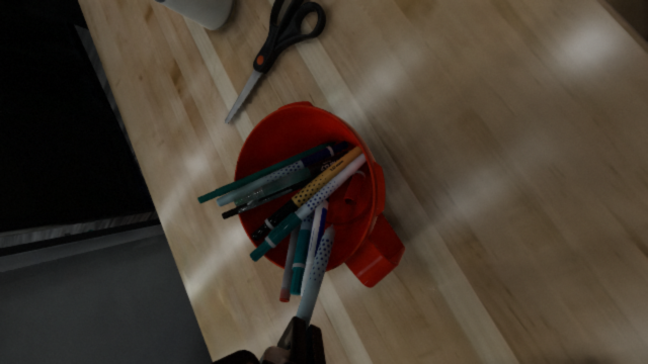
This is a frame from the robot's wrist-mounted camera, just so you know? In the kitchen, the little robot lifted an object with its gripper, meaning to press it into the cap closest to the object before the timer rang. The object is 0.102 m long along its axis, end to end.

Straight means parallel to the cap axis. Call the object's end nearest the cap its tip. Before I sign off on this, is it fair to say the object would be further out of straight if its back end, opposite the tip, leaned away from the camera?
No
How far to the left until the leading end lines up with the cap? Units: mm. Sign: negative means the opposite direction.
-6.4
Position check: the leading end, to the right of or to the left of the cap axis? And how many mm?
6.4 mm left
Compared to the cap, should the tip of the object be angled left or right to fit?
Right.
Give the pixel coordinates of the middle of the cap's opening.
(349, 201)
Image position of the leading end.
(332, 224)
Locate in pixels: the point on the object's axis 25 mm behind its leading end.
(324, 249)
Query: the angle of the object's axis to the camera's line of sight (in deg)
53
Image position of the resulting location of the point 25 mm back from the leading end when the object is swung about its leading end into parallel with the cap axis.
(322, 251)
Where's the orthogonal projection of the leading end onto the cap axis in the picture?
(340, 226)
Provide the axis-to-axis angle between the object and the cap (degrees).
12
